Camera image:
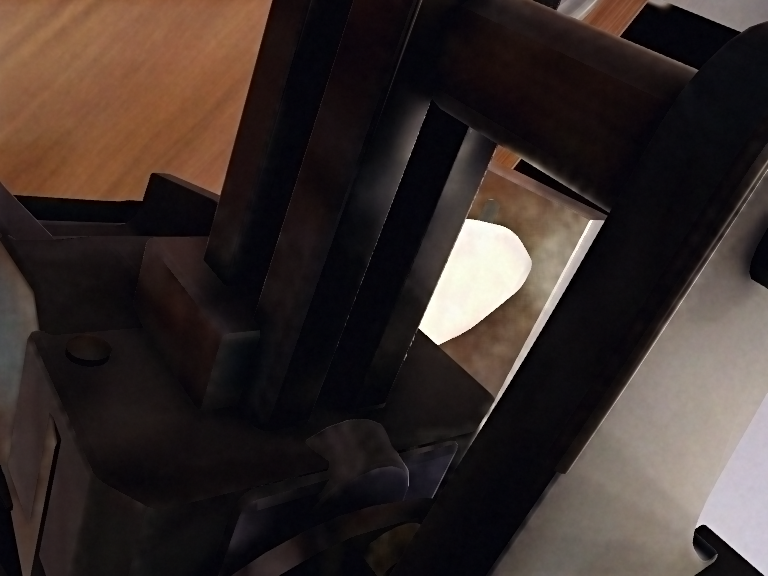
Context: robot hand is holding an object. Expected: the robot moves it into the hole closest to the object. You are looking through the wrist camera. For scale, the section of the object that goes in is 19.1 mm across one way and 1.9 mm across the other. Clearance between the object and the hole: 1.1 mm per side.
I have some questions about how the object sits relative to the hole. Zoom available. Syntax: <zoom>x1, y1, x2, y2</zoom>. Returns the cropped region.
<zoom>400, 100, 690, 390</zoom>
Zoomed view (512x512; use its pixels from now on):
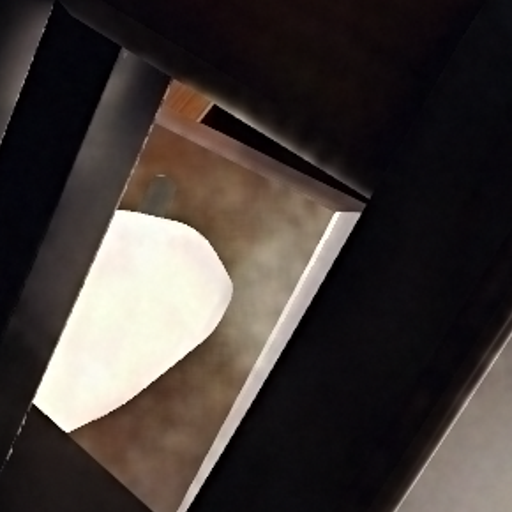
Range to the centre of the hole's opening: 16.8 cm
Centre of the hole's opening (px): [132, 251]
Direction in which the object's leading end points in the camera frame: [0.66, -0.11, 0.75]

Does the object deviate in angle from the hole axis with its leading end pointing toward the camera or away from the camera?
Toward

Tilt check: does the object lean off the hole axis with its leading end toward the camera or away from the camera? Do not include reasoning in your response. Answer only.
Toward
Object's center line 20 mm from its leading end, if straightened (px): [172, 300]
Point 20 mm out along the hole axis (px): [68, 254]
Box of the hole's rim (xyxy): [92, 175, 174, 325]
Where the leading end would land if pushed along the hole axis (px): [230, 292]

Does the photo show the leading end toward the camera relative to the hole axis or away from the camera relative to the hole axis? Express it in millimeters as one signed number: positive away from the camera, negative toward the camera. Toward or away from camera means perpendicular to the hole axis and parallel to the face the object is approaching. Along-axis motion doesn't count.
-13

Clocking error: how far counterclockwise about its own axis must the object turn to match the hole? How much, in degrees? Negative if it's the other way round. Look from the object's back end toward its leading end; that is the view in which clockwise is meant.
-18

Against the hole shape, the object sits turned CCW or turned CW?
CCW

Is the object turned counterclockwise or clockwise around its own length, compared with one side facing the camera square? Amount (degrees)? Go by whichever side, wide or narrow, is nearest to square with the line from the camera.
19° clockwise

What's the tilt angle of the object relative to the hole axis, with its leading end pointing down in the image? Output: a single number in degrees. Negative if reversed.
-1

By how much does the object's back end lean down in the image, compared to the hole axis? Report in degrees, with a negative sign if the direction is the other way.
1
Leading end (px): [228, 292]
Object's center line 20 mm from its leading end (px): [138, 307]
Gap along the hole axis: 1 mm
